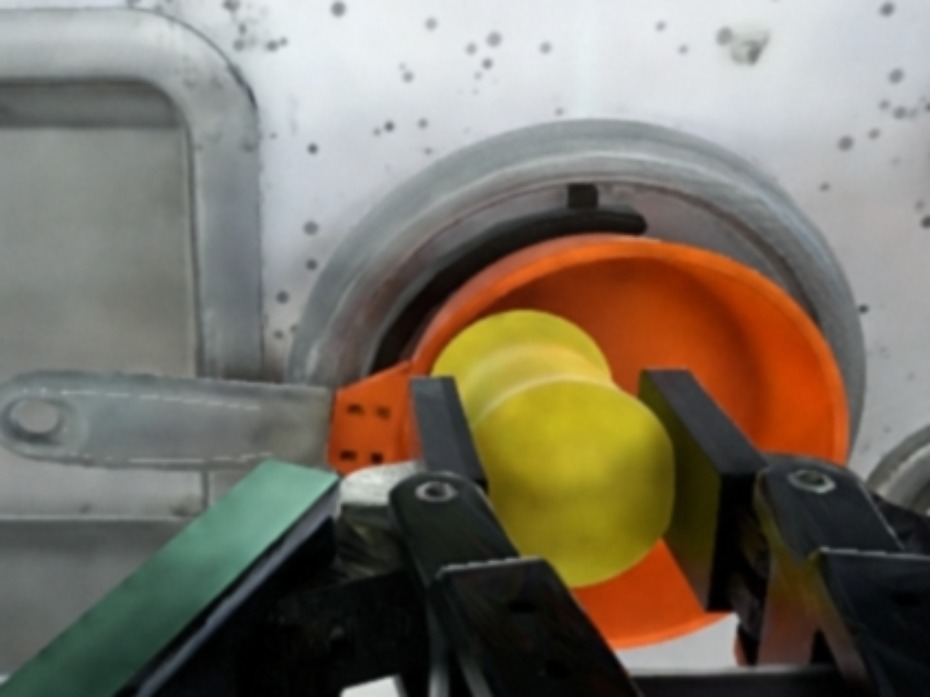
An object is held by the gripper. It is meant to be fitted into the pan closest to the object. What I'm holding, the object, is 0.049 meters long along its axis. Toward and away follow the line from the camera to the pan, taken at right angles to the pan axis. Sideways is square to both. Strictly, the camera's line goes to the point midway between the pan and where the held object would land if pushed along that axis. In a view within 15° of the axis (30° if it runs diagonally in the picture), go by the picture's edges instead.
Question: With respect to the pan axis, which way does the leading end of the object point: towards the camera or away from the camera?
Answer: Away

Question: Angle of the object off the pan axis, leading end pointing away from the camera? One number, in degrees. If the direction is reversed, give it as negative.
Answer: 5

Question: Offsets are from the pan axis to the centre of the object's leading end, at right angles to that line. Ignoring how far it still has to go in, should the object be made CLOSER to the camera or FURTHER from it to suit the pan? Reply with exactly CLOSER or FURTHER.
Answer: FURTHER

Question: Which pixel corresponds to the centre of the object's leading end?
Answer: (518, 399)

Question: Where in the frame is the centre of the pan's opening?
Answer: (613, 460)

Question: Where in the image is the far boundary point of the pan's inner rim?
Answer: (695, 616)

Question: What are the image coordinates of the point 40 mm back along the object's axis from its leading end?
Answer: (566, 486)

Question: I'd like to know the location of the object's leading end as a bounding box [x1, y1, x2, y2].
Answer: [425, 310, 612, 484]

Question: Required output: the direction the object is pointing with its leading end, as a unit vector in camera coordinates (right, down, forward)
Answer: [0.04, -0.27, 0.96]

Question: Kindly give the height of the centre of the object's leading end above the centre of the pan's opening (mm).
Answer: 6.4 mm

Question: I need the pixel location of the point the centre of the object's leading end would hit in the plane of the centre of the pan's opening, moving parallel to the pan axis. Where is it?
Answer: (512, 386)
